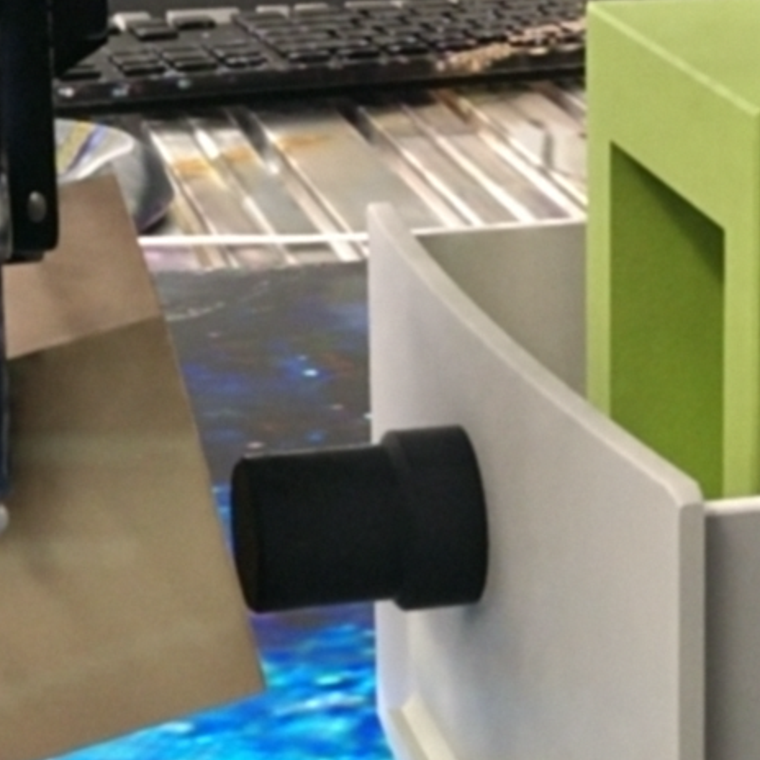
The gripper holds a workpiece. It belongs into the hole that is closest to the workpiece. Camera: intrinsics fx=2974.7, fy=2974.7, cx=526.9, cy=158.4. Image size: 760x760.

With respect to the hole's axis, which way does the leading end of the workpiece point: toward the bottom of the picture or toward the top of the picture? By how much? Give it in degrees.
12° up
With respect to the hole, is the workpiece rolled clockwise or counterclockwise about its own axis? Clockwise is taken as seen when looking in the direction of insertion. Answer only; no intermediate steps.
Clockwise
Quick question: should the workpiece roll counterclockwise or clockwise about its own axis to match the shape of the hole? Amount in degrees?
6° counterclockwise
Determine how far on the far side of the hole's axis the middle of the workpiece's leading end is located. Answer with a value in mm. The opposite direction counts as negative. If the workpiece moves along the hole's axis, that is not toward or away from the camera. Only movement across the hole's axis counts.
0
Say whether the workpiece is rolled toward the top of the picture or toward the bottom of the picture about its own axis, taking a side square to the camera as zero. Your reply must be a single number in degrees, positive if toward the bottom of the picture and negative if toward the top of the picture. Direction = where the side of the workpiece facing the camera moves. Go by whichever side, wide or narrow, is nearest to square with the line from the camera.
25
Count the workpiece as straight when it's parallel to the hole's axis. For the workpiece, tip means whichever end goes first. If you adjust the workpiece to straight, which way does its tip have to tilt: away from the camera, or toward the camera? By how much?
Away from the camera, 5 degrees
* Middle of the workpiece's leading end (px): (189, 422)
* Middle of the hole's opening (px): (663, 382)
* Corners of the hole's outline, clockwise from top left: (609, 138), (725, 229), (721, 652), (609, 513)
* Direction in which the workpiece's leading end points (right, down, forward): [0.95, -0.27, 0.15]
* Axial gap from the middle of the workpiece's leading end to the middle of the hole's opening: 71 mm
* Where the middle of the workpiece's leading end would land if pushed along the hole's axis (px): (663, 385)
